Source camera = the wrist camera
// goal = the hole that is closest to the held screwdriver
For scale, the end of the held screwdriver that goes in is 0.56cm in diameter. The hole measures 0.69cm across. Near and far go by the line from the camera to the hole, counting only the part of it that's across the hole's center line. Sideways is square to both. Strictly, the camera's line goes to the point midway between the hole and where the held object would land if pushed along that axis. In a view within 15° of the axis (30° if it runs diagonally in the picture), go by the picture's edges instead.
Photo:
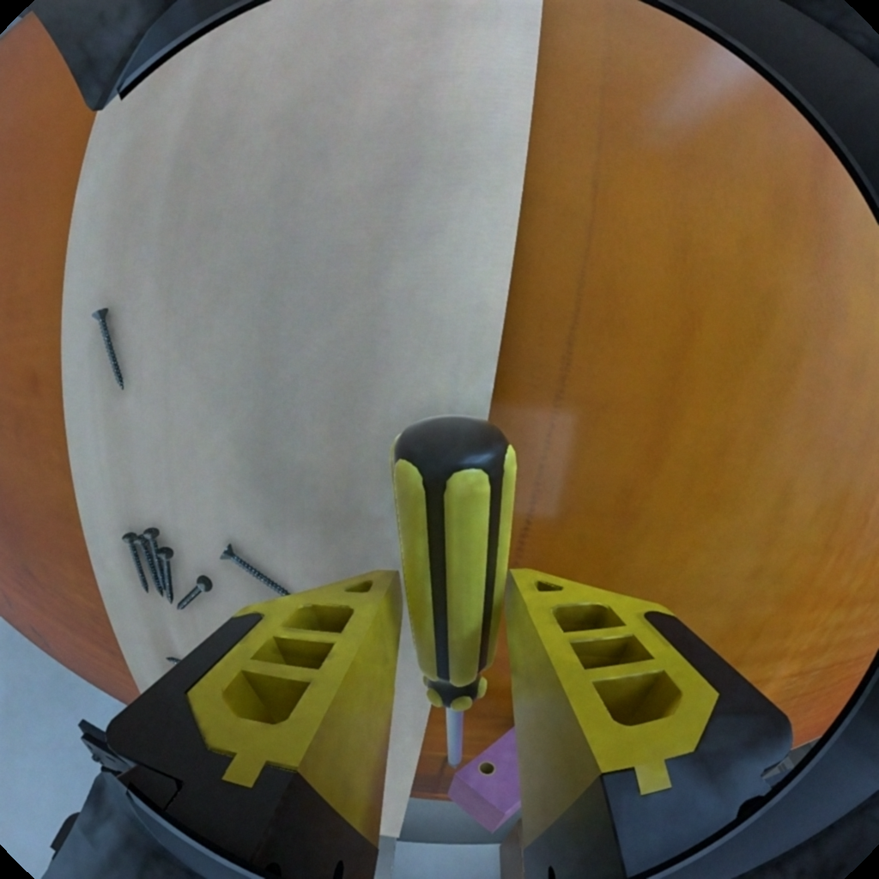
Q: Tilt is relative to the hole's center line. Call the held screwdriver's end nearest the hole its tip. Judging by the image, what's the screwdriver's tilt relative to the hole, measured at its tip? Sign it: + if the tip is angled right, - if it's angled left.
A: 4°

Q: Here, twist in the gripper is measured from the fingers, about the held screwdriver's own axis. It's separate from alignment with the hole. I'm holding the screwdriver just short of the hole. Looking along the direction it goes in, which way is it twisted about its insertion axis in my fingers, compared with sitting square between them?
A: Clockwise

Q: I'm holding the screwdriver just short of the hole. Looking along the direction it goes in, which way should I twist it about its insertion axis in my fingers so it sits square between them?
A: Counterclockwise

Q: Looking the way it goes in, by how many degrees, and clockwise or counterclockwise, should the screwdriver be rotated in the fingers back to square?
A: It should be rotated 31° counterclockwise back to square.

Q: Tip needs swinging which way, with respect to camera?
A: Toward the camera.

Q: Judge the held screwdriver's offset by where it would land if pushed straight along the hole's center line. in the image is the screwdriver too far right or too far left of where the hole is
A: too far left

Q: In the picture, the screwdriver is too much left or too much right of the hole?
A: Too much left

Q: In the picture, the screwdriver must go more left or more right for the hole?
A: More right

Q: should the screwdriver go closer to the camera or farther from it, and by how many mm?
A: farther from the camera, 8 mm

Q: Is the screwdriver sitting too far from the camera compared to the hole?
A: No

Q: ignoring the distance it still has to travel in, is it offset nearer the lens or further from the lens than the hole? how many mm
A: nearer the lens, 8 mm
